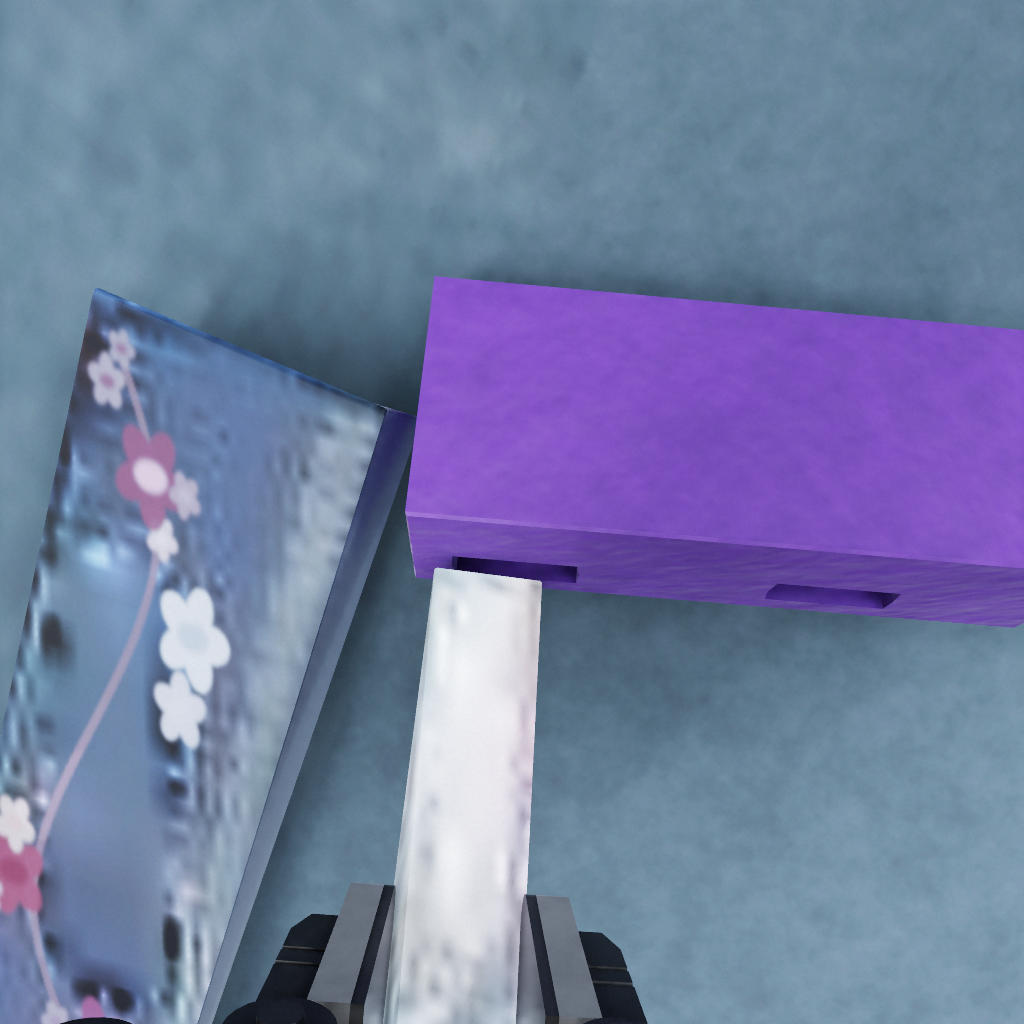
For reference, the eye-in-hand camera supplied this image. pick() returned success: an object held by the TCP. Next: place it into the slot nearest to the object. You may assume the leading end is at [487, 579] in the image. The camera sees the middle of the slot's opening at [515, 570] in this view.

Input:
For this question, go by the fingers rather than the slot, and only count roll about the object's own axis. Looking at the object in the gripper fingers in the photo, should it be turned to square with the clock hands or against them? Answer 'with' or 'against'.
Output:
against
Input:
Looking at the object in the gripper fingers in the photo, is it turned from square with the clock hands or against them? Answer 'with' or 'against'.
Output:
with
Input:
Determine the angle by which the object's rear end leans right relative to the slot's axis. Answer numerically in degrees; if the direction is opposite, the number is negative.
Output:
-0.2
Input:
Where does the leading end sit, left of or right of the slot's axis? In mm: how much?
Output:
5.0 mm left
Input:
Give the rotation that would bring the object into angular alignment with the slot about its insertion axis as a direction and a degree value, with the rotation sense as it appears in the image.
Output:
anticlockwise 9.3 deg
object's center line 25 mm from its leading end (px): [474, 717]
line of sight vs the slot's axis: 71.5 degrees
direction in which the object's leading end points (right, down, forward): [0.07, -0.91, 0.40]
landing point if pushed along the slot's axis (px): [488, 566]
